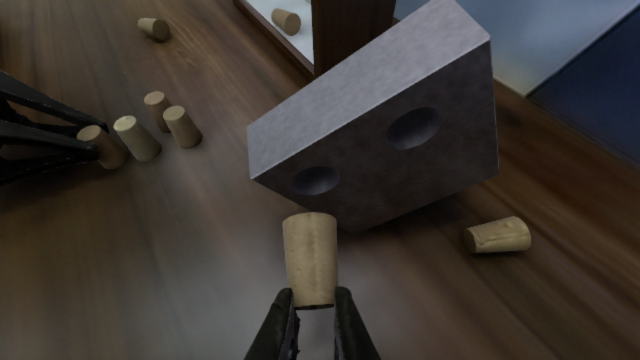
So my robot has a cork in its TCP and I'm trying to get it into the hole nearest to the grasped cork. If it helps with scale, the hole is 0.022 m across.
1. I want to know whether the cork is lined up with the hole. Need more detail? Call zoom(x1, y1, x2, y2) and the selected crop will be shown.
zoom(180, 130, 410, 360)
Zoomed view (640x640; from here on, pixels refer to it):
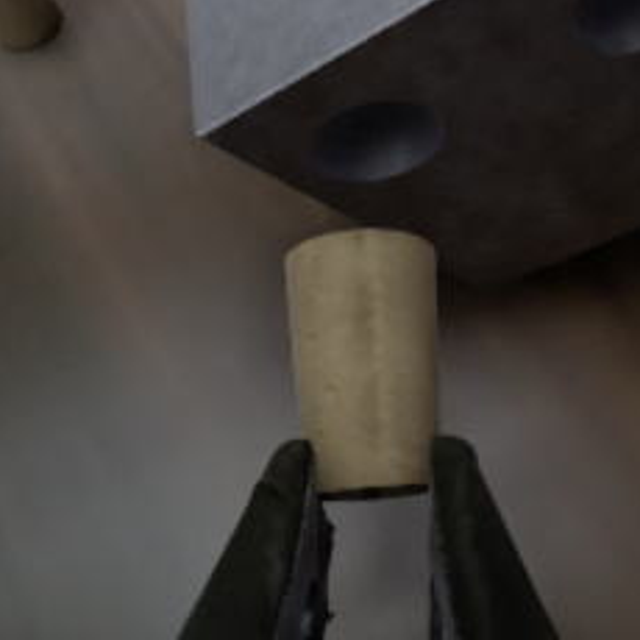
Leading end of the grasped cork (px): (360,258)
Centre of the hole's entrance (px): (376,144)
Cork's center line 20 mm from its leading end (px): (369,405)
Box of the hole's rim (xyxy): [307, 101, 444, 181]
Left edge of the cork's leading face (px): (285,265)
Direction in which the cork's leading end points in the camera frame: [-0.08, -0.86, 0.50]
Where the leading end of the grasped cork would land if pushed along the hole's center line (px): (338,145)
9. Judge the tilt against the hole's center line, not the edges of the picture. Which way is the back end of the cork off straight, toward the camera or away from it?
Away from the camera, by 3°.
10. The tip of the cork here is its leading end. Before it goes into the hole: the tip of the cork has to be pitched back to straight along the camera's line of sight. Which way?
Away from the lens
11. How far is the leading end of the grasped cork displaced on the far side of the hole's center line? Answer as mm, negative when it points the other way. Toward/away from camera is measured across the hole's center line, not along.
-2
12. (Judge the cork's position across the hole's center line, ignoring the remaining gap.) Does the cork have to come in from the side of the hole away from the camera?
No
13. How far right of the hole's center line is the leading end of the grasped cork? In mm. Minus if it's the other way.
-6
